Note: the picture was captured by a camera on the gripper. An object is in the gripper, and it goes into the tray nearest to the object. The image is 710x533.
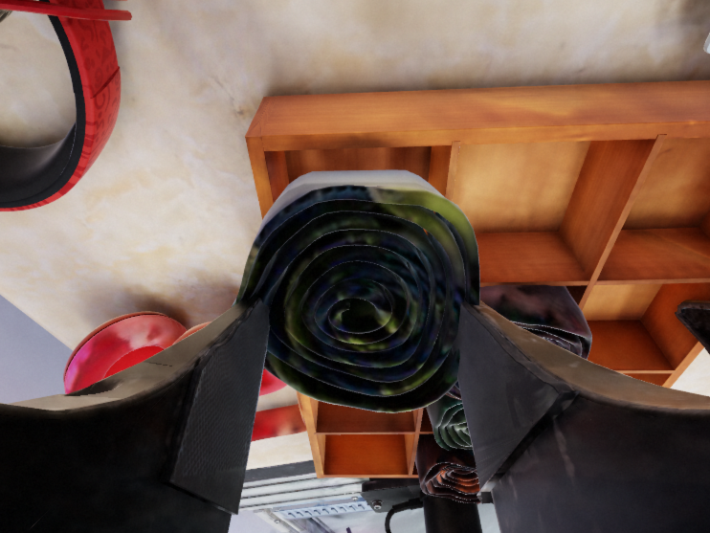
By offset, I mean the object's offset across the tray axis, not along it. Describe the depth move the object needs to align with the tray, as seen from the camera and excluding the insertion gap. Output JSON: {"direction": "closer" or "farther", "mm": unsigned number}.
{"direction": "closer", "mm": 5.9}

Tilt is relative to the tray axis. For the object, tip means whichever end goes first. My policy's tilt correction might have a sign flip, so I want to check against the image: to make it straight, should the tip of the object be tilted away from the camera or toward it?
The tip should be tilted toward the camera.
